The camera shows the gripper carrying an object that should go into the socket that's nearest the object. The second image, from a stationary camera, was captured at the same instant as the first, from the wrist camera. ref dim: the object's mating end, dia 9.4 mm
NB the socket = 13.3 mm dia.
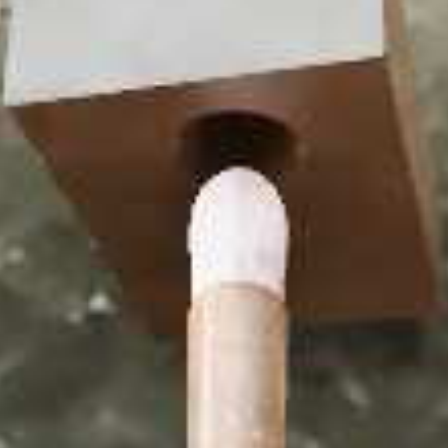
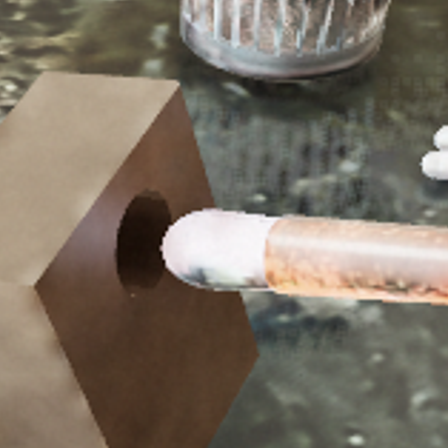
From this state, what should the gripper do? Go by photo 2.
Swing the object's rear end 3.8° down in the image, pivoting on its leading end. Then slide it straight in.
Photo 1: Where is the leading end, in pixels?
(239,176)
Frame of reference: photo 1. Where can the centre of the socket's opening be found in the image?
(236,151)
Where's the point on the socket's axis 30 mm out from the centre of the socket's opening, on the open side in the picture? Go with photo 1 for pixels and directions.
(231,423)
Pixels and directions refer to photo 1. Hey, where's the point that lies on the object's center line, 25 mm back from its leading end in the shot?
(237,393)
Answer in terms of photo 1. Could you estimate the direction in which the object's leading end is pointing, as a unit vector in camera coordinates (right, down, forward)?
[-0.01, -0.86, 0.51]
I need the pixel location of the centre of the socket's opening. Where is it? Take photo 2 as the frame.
(144,243)
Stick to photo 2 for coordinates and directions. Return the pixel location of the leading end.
(166,246)
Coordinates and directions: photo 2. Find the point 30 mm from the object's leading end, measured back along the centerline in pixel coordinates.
(399,262)
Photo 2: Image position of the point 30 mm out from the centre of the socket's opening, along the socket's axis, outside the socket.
(374,277)
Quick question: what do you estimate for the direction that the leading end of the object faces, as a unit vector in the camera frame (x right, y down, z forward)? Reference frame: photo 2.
[-0.83, -0.12, 0.55]
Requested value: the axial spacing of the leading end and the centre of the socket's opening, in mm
2.9 mm
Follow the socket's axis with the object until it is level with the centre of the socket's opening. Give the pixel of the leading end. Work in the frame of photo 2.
(146,243)
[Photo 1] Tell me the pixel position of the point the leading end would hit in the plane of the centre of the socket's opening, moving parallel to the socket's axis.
(239,152)
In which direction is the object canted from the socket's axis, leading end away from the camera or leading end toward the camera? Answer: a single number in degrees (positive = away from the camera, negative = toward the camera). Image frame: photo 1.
4.3
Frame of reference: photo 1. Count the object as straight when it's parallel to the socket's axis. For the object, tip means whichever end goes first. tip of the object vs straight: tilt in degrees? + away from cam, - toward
+4.3°
